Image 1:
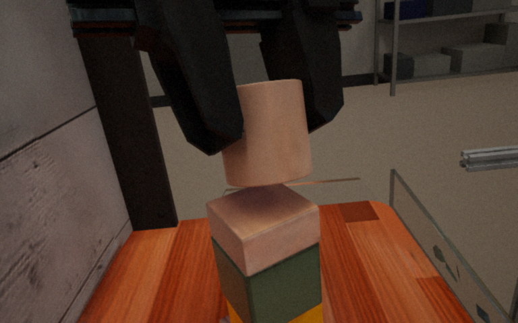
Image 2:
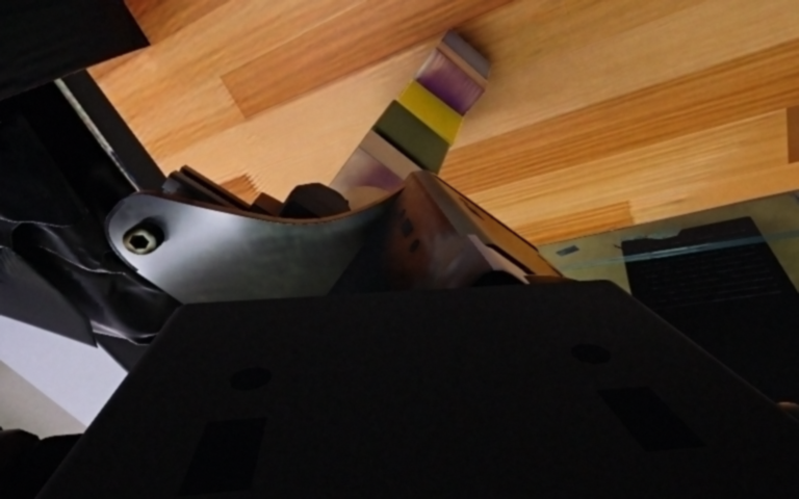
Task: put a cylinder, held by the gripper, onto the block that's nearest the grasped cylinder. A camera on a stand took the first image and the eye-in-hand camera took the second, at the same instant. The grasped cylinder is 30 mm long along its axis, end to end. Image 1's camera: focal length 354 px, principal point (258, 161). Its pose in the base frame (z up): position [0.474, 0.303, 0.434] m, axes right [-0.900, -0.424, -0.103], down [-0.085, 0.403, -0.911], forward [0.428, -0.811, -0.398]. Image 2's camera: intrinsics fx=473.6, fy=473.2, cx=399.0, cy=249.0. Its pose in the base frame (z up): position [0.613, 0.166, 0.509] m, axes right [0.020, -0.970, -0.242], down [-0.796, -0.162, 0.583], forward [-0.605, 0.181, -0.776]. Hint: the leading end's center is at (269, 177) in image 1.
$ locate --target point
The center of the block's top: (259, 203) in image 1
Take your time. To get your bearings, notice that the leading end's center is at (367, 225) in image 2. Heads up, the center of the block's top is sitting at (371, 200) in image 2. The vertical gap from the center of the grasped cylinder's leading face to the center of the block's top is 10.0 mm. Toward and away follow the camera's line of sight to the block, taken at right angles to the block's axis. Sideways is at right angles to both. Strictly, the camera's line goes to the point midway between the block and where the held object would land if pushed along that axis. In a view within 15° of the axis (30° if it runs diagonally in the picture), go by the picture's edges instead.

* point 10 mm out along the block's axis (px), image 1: (256, 177)
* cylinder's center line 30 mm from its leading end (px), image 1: (256, 86)
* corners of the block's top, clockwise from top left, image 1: (203, 201), (273, 176), (320, 206), (241, 240)
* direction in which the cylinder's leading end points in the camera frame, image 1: [0.14, 0.98, 0.13]
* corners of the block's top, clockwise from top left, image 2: (358, 144), (428, 199), (382, 248), (317, 200)
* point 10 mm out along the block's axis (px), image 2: (362, 214)
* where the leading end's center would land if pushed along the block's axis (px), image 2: (375, 210)
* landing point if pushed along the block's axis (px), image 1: (272, 202)

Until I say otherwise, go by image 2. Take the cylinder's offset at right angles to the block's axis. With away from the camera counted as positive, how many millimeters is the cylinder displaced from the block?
3.0 mm

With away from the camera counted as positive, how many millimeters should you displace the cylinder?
-3.0 mm

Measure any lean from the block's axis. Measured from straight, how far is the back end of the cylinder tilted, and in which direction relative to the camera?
13.9°, toward the camera

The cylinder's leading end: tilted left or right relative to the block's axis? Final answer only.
left

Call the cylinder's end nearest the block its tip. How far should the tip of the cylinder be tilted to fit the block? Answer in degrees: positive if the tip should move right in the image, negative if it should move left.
+8.2°

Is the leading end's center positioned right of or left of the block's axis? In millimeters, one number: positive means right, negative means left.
+3.2
